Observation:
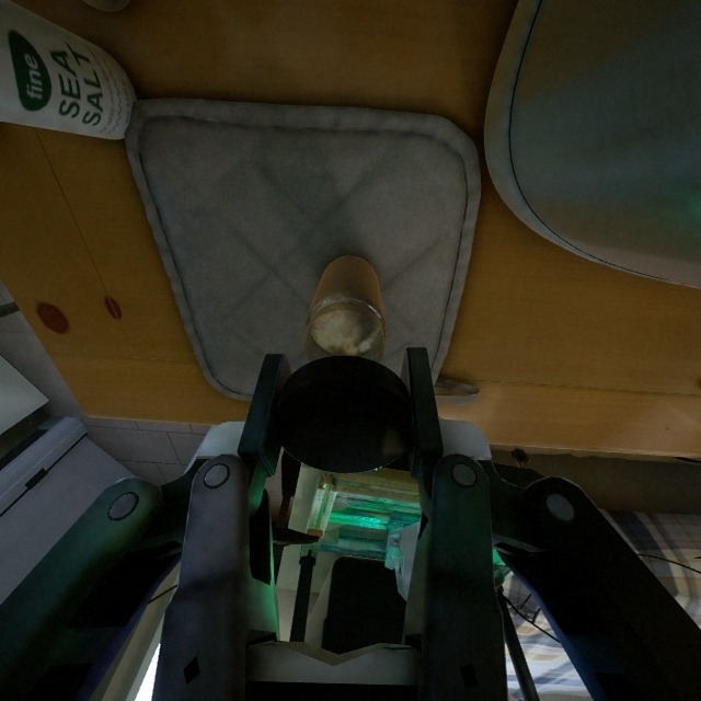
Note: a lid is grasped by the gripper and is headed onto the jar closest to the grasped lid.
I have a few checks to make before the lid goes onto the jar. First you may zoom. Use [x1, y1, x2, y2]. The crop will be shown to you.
[240, 280, 500, 540]
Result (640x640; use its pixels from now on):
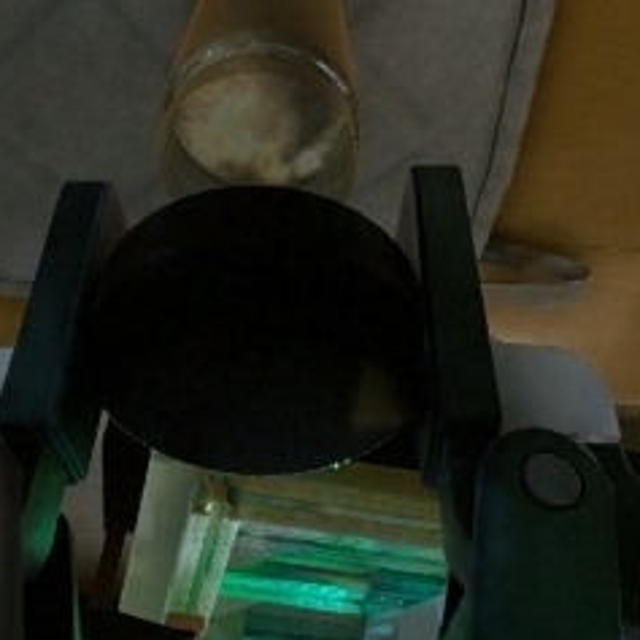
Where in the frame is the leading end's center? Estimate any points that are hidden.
[259, 313]
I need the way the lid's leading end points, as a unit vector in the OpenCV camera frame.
[0.02, -0.56, 0.83]
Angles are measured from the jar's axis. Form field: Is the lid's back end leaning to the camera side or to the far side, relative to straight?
The back end leans 3° to the far side.
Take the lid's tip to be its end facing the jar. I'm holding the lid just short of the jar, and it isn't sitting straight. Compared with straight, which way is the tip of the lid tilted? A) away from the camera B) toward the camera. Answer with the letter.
B
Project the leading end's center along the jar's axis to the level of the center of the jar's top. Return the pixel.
[269, 176]
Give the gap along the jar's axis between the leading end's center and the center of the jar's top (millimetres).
35.2 mm
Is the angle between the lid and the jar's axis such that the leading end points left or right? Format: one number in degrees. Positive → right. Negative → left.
-1
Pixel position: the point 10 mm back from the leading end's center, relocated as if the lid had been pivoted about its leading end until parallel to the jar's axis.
[255, 369]
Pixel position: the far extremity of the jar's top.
[250, 245]
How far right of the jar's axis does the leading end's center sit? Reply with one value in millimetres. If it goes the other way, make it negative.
2.3
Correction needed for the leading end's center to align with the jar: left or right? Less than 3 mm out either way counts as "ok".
ok
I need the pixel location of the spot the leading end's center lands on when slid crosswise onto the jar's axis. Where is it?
[243, 299]
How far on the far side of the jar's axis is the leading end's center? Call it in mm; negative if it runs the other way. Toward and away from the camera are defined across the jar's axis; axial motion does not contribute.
2.1
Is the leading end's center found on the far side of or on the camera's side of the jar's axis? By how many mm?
Far side, 2.1 mm
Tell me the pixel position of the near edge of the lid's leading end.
[272, 183]
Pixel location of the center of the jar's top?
[257, 165]
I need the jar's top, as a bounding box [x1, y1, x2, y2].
[158, 73, 357, 244]
